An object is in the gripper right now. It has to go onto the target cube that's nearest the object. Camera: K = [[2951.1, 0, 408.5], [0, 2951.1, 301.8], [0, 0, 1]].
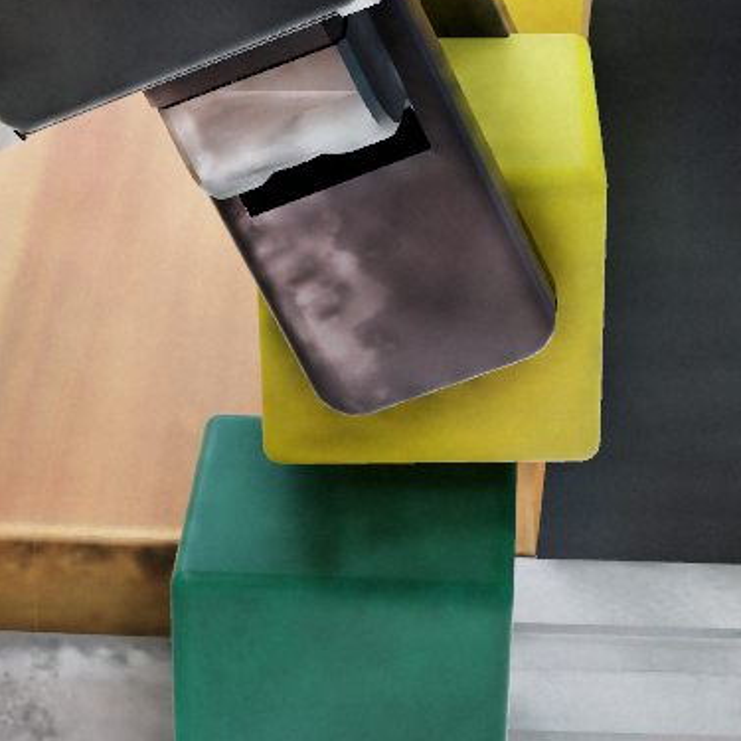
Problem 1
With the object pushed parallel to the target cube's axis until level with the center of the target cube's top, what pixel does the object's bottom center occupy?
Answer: [428, 429]

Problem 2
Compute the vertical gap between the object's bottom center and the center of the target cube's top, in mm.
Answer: 5.0 mm

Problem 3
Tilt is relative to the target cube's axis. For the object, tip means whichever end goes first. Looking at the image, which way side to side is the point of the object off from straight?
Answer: Right

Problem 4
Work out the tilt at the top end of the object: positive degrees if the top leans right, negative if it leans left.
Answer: -3°

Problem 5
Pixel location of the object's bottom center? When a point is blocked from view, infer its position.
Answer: [430, 382]

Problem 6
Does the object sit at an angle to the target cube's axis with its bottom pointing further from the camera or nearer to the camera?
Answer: Further

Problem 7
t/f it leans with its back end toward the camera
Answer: true

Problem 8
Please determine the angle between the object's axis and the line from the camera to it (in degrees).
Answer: 58°

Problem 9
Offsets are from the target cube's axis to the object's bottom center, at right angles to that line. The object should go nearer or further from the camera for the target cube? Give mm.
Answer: Nearer, 11.9 mm.

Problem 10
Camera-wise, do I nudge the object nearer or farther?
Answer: nearer

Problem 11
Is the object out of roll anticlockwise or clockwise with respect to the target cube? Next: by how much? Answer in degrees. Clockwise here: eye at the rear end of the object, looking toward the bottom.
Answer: Anticlockwise, 2°

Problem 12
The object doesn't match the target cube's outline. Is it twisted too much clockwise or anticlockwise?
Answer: anticlockwise

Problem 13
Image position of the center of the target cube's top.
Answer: [353, 493]

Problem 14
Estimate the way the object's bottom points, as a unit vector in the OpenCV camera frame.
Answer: [0.02, 0.86, 0.50]

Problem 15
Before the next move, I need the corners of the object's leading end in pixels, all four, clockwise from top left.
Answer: [275, 305], [584, 302], [600, 468], [261, 471]
